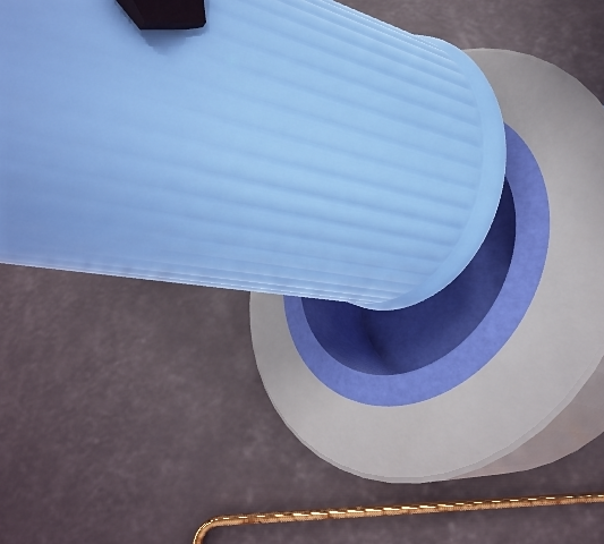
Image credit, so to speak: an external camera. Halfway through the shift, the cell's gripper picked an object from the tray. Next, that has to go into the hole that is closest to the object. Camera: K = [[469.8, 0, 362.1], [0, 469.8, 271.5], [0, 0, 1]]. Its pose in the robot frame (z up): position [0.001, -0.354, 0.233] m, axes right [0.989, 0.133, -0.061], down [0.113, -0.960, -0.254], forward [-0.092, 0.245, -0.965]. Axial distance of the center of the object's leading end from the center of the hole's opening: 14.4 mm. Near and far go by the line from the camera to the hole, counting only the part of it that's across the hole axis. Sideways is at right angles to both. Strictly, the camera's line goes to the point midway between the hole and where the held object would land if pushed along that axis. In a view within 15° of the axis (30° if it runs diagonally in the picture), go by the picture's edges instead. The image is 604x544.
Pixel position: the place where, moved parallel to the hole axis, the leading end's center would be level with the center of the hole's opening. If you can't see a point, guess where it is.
(409, 195)
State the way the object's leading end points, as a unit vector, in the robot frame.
[0.61, 0.25, -0.75]
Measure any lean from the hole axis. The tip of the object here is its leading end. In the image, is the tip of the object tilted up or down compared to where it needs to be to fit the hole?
up
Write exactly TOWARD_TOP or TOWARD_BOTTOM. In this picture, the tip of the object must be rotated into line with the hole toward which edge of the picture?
TOWARD_BOTTOM
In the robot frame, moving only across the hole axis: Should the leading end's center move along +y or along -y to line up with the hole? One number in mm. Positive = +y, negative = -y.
-17
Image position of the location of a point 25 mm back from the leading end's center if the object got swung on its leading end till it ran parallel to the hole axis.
(327, 136)
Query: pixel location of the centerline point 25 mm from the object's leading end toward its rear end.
(321, 161)
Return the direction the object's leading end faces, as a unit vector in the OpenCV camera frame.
[0.68, 0.02, 0.73]
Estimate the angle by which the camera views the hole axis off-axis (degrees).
41
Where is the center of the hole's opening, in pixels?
(390, 245)
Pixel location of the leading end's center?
(383, 177)
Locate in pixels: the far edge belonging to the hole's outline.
(323, 198)
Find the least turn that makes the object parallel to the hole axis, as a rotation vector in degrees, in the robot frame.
[-12, 4, -8]
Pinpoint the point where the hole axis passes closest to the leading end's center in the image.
(363, 230)
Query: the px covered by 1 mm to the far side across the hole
2.4
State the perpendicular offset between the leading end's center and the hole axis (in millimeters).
17
